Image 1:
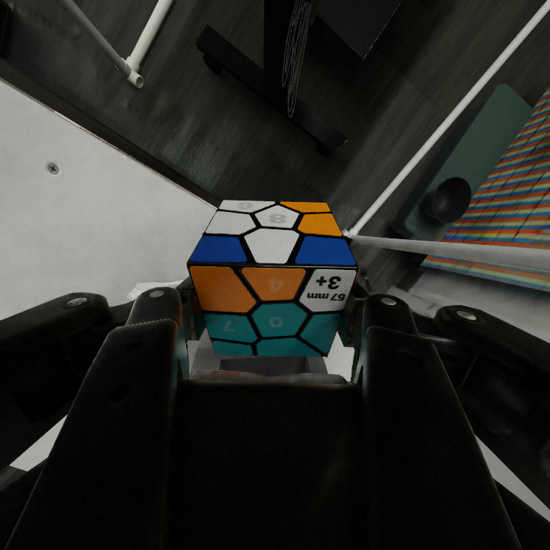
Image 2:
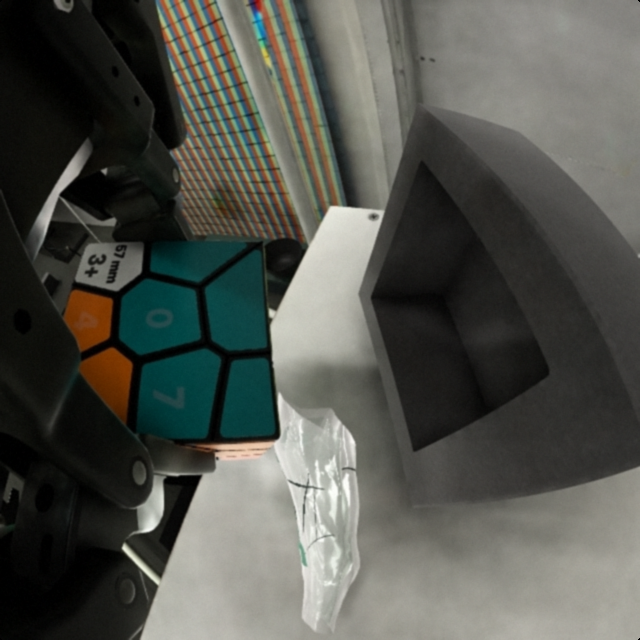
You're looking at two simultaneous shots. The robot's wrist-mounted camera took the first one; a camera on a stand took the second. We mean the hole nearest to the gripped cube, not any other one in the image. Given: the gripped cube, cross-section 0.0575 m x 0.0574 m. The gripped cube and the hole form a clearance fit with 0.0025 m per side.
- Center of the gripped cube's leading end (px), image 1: [272, 312]
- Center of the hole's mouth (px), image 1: [265, 402]
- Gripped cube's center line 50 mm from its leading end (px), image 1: [273, 240]
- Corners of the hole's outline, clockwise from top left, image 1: [220, 359], [306, 355], [332, 465], [200, 478]
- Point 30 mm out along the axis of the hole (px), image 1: [265, 372]
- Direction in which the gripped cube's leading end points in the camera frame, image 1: [-0.02, 0.77, 0.64]
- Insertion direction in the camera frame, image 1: [-0.02, 0.85, 0.53]
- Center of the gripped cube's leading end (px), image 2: [260, 364]
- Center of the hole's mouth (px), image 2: [424, 319]
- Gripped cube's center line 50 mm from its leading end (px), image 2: [115, 365]
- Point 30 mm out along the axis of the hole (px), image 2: [317, 328]
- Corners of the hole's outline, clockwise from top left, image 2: [421, 158], [551, 373], [413, 452], [370, 297]
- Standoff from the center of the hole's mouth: 45 mm
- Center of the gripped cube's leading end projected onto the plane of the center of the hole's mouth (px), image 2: [389, 352]
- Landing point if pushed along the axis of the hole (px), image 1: [271, 359]
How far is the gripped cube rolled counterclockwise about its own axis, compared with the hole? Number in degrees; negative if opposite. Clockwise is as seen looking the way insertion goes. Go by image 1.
-4.7
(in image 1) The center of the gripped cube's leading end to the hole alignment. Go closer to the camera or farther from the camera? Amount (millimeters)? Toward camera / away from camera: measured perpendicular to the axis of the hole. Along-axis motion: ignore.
Closer, 29 mm
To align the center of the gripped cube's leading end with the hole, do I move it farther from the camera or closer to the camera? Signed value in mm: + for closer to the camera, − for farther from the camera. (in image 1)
29
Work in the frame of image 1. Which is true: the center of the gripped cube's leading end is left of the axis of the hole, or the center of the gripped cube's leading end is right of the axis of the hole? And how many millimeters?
Right, 3 mm
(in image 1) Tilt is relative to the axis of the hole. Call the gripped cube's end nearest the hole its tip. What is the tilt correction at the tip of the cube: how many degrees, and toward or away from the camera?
8.0° toward the camera
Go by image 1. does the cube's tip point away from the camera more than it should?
yes
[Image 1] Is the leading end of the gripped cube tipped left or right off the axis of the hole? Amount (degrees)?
Right, 0.1°
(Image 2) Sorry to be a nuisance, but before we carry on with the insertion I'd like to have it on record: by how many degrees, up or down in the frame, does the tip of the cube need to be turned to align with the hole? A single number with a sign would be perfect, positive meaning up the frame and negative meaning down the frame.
+3.2°
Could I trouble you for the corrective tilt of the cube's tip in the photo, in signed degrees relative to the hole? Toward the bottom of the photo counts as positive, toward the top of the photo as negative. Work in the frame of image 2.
-3.2°
